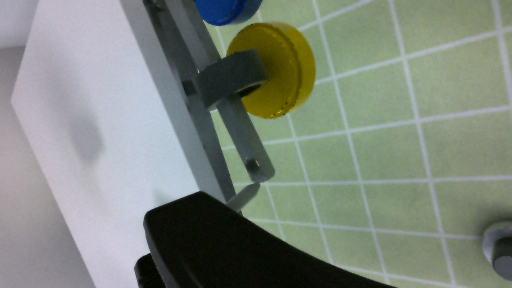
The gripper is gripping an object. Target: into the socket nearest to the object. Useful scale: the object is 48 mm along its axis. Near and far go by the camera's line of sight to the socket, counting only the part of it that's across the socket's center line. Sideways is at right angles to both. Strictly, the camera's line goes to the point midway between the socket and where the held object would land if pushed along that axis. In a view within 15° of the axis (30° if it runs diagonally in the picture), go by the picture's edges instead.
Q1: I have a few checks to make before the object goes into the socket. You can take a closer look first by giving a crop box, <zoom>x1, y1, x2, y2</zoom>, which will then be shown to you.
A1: <zoom>200, 140, 300, 240</zoom>
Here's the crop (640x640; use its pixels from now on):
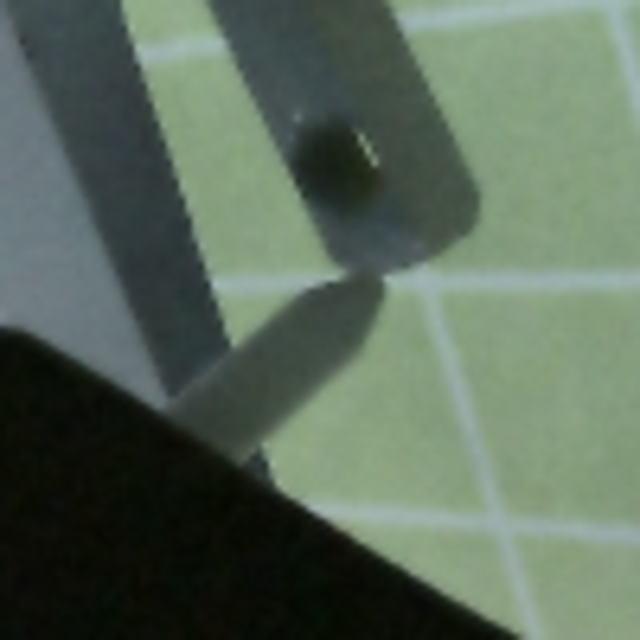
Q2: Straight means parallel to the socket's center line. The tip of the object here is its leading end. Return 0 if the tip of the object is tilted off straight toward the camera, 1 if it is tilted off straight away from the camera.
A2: 1
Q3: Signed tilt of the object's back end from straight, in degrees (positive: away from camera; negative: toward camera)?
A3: -3°
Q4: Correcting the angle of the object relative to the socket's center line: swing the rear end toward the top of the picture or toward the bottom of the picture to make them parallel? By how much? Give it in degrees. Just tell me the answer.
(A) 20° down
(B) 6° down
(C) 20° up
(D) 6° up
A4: D
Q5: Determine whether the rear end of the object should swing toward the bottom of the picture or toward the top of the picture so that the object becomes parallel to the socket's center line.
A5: Up
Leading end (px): (374, 284)
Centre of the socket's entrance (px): (334, 168)
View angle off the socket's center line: 48°
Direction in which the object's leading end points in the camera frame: [0.54, -0.38, 0.75]
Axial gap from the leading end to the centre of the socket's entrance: 2.8 mm
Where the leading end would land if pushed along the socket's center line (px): (402, 266)
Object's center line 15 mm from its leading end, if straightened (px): (214, 388)
